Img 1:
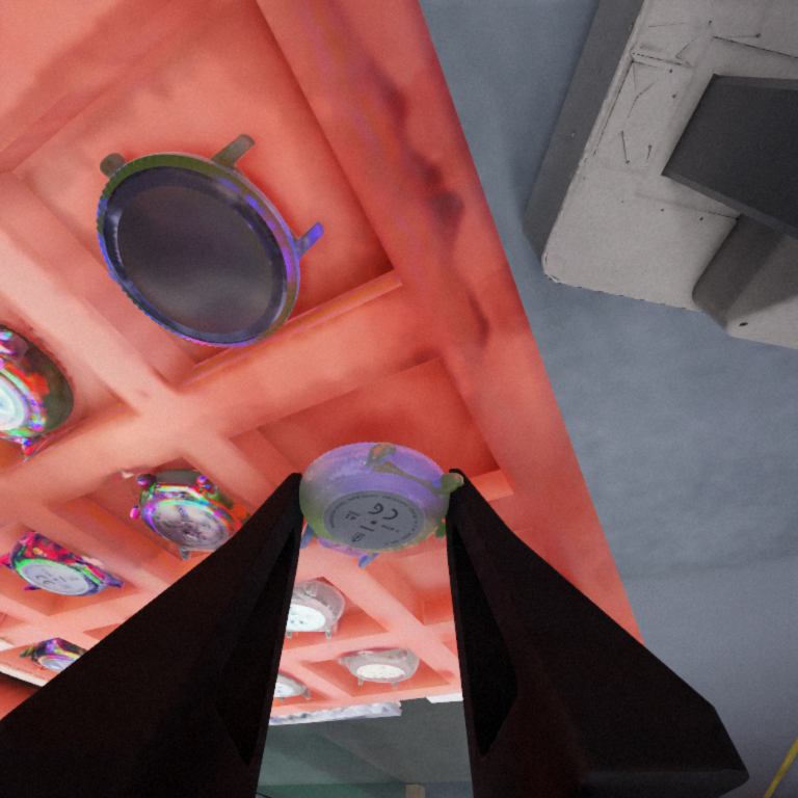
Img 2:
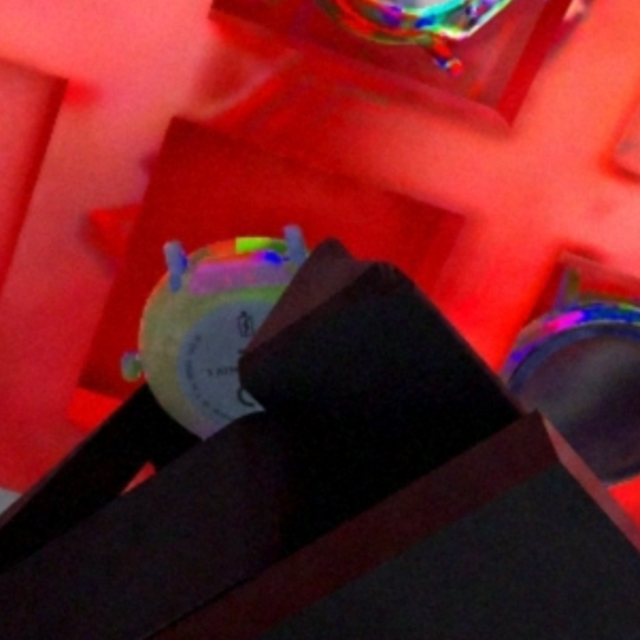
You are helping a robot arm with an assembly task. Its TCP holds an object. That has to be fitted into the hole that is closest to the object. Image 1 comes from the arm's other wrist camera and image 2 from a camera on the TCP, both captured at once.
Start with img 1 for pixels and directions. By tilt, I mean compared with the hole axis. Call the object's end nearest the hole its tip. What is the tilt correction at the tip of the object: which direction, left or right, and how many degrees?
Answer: Right, 3°
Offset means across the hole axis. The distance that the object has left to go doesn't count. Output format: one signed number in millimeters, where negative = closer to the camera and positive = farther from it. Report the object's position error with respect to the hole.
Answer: 0.9
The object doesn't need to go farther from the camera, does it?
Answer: No, it doesn't.
